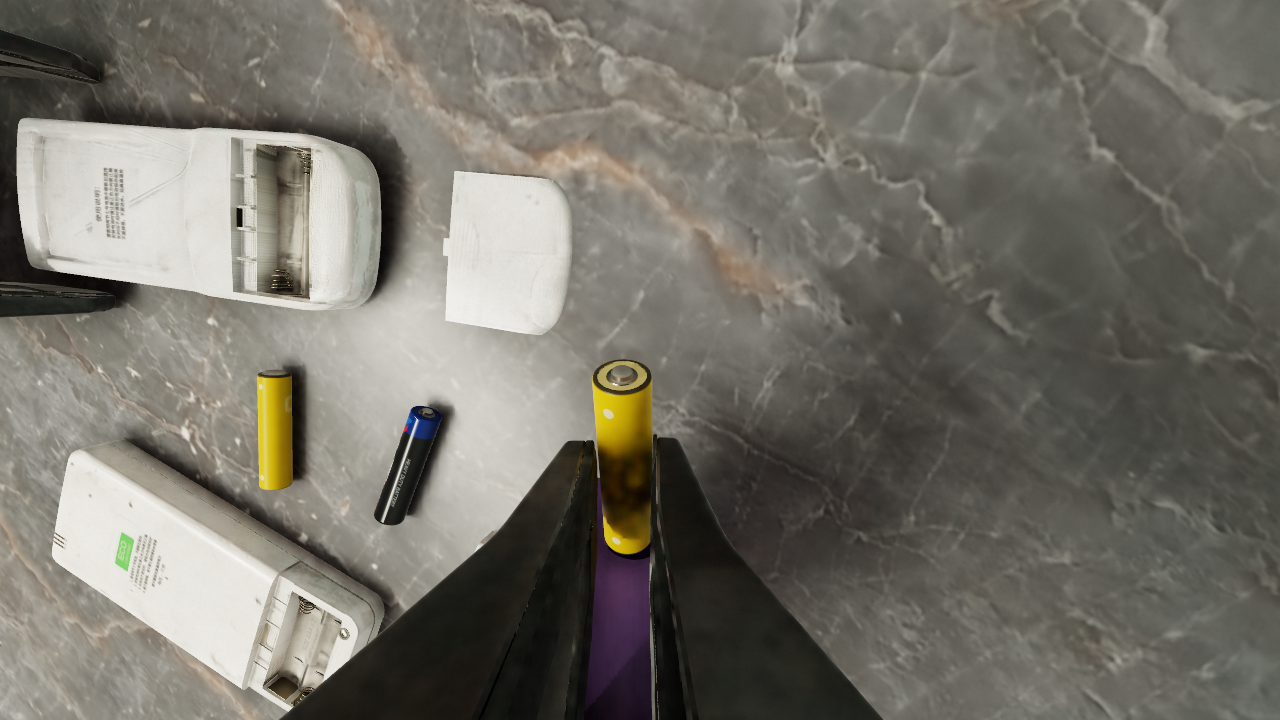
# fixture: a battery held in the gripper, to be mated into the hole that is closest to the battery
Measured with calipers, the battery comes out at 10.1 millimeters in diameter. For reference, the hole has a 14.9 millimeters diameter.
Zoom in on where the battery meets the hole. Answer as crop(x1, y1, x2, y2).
crop(490, 370, 730, 610)
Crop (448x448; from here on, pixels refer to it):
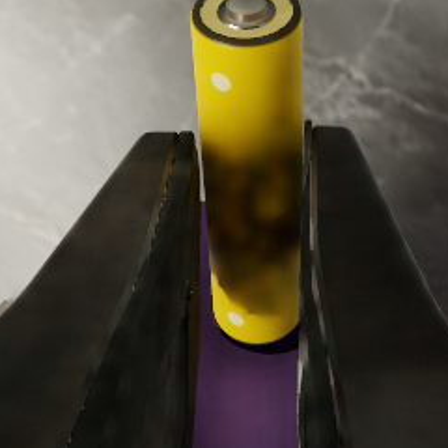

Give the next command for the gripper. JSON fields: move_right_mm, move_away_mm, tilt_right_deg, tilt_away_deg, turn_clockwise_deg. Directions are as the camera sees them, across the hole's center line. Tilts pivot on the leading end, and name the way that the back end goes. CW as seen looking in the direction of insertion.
{"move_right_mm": 1.5, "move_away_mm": 3.7, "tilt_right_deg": 0, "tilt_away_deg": -2, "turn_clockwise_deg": 0}
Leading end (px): (258, 312)
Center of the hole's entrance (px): (271, 297)
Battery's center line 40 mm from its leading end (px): (247, 32)
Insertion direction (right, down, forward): [0.01, 0.81, 0.59]
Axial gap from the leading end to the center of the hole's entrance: 2.4 mm
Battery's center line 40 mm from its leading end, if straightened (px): (248, 39)
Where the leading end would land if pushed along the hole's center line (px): (259, 325)
